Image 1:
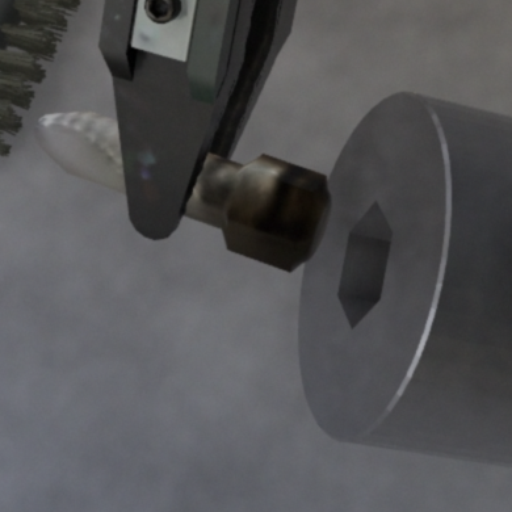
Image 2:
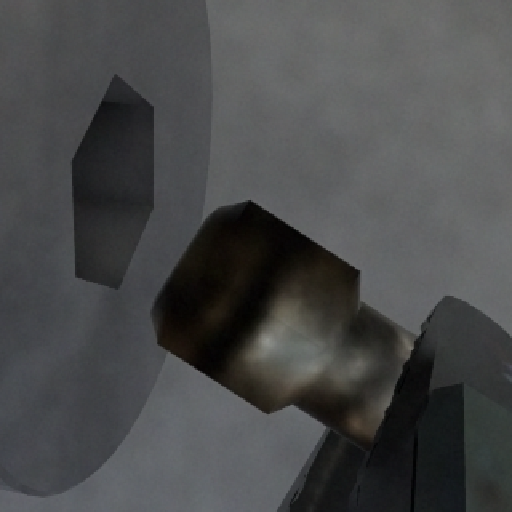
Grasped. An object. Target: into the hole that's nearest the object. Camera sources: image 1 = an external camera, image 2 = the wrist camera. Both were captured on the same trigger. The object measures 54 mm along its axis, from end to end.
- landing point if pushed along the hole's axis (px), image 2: [107, 246]
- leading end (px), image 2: [180, 257]
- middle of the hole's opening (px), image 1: [364, 264]
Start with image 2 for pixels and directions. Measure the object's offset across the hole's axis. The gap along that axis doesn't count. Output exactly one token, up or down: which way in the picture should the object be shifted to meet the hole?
up
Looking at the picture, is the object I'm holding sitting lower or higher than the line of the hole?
lower
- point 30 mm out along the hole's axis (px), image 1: [198, 231]
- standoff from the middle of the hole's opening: 8 mm
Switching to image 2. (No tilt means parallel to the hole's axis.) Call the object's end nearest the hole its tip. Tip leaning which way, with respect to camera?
Toward the camera.
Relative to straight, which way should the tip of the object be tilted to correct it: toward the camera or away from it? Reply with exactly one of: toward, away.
away
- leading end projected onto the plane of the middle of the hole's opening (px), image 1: [361, 236]
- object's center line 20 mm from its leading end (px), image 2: [356, 371]
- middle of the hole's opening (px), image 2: [116, 186]
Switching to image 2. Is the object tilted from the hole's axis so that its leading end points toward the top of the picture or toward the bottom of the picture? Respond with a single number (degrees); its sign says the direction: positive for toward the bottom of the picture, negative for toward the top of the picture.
-25
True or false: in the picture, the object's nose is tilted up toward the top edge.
True
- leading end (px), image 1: [321, 228]
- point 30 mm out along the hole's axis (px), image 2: [430, 228]
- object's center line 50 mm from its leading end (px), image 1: [61, 136]
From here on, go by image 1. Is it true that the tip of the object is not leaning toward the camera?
No
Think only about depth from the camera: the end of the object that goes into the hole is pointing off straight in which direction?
Toward the camera
